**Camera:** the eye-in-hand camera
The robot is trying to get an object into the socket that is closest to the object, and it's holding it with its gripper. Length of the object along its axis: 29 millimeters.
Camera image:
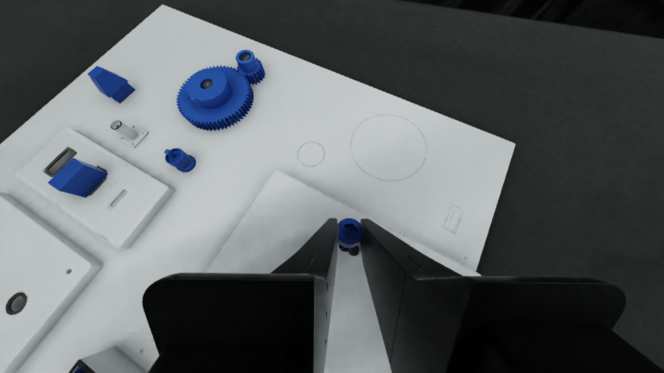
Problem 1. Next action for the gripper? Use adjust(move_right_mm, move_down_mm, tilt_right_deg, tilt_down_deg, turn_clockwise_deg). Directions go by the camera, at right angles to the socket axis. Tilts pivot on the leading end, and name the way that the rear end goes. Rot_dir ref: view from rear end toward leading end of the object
adjust(5.8, 1.6, -3, 9, 0)
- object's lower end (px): (345, 244)
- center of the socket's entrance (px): (354, 248)
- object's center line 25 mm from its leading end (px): (349, 232)
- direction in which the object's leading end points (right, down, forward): [-0.02, 0.47, 0.88]
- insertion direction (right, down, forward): [0.03, 0.33, 0.94]
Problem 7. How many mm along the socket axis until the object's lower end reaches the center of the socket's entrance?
Can't tell exactly from nearly end-on: probably 4 to 19 mm. A look from the side would settle it.
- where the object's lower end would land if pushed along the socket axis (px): (344, 245)
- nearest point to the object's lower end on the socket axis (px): (355, 247)
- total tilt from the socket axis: 9°
